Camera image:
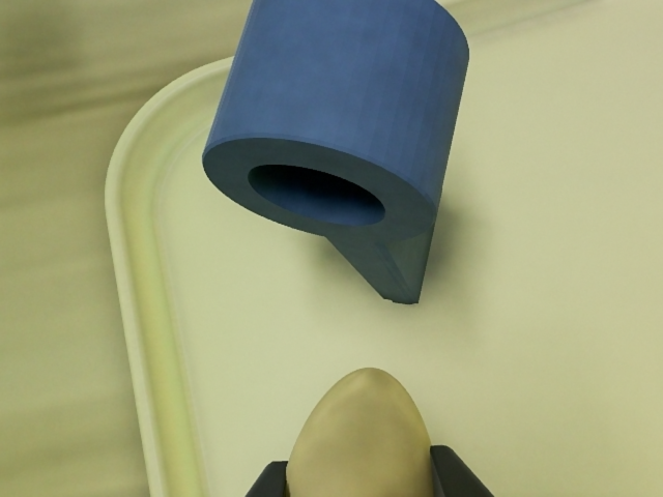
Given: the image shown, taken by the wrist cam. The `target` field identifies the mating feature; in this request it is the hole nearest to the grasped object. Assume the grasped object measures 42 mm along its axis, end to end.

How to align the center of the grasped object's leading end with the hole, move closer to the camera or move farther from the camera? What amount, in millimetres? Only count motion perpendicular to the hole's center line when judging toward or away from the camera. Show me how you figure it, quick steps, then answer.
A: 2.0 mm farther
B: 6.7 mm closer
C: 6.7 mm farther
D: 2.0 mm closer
Leading end at [372, 368], hole at [317, 196]
Gap along the axis ≈ 27.8 mm
Pushed straight in, it lands at [409, 203]
Its miss has a component of 15.0 px closer to the camera
Scale that way ≈ 2.23 px/mm
Offset = 15.0 / 2.23 = 6.7 mm
Answer: C
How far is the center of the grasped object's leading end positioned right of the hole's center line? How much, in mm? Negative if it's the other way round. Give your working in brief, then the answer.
Leading end at [372, 368], hole at [317, 196]
Gap along the axis ≈ 27.8 mm
Pushed straight in, it lands at [409, 203]
Its miss has a component of 91.4 px right
Scale that way ≈ 5.94 px/mm
Offset = 91.4 / 5.94 = 15.4 mm
Answer: 15.4
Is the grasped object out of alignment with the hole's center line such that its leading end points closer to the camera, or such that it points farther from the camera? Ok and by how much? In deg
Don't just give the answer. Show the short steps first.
Leading end at [372, 368]
10 mm back along its center line: [367, 434]
If it were straight, that would be at [357, 434]
The difference has a component of 0.7 px closer to the camera
At about 0.76 px/mm, that's 0.7 / 0.76 = 0.9 mm
Its rear end leans asin(0.9 / 10) = 5° that way, so its leading end points farther from the camera
Answer: Farther, 5°
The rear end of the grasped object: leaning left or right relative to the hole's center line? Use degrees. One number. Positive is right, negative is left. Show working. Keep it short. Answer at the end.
Leading end at [372, 368]
10 mm back along its center line: [367, 434]
If it were straight, that would be at [357, 434]
The difference has a component of 9.1 px right
At about 6.78 px/mm, that's 9.1 / 6.78 = 1.3 mm
Its rear end leans asin(1.3 / 10) = 7° that way, so its leading end points left
Answer: 7
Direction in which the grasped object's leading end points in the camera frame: [0.10, -0.91, 0.40]
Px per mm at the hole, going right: 5.8
